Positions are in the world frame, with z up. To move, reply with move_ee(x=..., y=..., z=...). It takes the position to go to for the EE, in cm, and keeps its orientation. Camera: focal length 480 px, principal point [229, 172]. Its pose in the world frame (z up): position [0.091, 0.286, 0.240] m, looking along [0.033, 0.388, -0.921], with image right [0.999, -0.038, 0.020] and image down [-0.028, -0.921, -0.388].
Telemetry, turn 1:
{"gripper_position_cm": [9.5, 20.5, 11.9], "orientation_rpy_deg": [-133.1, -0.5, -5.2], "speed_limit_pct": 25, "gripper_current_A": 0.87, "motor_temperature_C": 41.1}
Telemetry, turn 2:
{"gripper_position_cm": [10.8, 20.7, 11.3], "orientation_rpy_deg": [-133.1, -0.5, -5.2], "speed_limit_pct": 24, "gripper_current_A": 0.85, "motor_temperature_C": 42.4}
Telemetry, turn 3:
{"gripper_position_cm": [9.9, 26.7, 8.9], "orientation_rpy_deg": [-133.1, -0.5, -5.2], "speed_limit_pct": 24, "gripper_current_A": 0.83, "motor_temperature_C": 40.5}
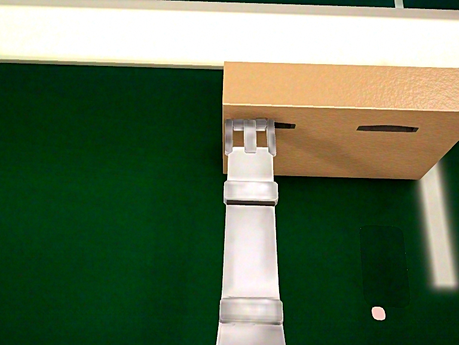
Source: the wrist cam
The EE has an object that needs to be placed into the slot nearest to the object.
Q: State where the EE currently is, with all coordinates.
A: [9.9, 26.7, 8.9]

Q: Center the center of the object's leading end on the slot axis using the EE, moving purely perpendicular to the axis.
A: move_ee(x=10.6, y=26.7, z=8.1)

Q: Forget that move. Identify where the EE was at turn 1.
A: [9.5, 20.5, 11.9]
